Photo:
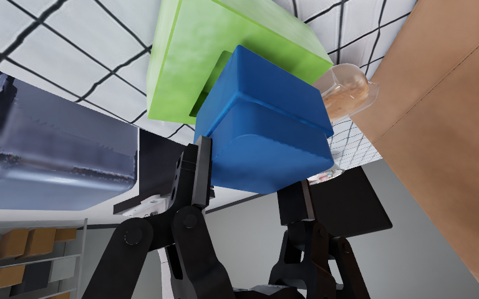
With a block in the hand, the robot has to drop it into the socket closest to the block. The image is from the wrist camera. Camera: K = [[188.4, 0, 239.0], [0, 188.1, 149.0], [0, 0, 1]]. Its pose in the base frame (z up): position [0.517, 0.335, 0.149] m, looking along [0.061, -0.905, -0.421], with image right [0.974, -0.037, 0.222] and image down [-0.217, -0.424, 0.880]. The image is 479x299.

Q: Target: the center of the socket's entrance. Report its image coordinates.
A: [240, 98]

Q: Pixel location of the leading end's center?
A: [254, 102]

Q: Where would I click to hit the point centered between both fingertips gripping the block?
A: [249, 160]

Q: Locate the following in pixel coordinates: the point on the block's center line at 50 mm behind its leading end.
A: [259, 165]

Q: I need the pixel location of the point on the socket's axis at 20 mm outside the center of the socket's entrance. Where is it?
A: [246, 118]

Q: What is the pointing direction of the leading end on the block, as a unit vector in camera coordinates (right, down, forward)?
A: [-0.02, -0.86, 0.51]

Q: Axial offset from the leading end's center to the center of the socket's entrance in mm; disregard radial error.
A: 16.7 mm

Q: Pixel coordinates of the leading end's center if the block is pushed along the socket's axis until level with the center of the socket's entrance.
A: [248, 85]

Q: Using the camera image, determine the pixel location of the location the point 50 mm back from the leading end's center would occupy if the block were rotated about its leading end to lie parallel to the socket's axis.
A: [275, 166]

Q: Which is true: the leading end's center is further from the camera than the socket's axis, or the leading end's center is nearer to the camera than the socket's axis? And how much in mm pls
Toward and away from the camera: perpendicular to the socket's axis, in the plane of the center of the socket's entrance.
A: nearer, 10.8 mm

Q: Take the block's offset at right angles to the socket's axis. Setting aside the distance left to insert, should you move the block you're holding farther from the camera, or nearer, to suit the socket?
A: Farther

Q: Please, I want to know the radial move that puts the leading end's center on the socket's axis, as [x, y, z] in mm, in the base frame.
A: [-6.3, -12.3, 0.0]

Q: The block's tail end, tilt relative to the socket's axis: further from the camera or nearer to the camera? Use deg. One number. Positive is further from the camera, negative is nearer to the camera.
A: -8

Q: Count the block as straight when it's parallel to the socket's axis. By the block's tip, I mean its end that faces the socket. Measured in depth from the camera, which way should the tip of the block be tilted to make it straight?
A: Toward the camera

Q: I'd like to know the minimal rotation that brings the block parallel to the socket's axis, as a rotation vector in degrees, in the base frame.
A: [6, 11, 0]

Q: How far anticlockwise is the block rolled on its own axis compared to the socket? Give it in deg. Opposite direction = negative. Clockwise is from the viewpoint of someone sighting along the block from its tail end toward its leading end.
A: 0

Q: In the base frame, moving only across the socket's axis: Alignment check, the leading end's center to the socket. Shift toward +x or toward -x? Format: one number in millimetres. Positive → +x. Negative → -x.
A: -6.3

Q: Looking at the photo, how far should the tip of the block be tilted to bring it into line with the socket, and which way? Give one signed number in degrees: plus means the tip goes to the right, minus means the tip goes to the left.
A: -10°

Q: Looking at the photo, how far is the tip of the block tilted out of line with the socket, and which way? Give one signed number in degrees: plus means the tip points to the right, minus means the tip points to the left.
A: 10°
